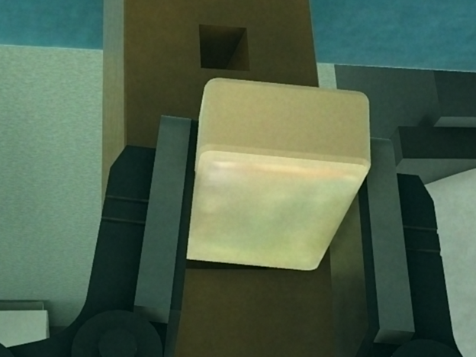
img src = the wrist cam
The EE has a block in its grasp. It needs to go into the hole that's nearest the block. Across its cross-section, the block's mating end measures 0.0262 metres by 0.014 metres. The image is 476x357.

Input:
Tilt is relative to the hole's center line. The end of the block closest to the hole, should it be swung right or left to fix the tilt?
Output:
It should be swung left.

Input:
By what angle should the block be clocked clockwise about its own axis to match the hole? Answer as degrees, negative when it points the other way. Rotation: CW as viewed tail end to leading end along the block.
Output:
-8.1

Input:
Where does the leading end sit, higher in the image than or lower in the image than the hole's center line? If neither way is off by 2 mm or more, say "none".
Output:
lower

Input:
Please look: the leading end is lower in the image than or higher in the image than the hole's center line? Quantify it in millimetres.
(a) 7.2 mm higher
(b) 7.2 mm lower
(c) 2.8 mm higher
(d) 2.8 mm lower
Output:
b

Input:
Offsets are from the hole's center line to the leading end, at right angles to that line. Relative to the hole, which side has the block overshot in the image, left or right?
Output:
Left

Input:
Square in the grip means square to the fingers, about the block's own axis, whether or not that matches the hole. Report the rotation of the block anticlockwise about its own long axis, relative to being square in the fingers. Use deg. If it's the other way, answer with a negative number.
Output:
-0.4

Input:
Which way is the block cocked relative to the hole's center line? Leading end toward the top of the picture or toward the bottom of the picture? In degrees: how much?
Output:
down, 6.0°

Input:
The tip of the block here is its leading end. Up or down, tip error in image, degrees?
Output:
Down 6.0°

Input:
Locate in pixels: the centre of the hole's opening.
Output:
x=235, y=231

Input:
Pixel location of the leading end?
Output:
x=247, y=234

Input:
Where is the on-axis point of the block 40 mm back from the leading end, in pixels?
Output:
x=281, y=127

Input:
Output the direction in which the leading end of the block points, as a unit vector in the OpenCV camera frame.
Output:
[-0.10, 0.57, 0.82]

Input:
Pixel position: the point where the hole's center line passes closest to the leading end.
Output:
x=259, y=199
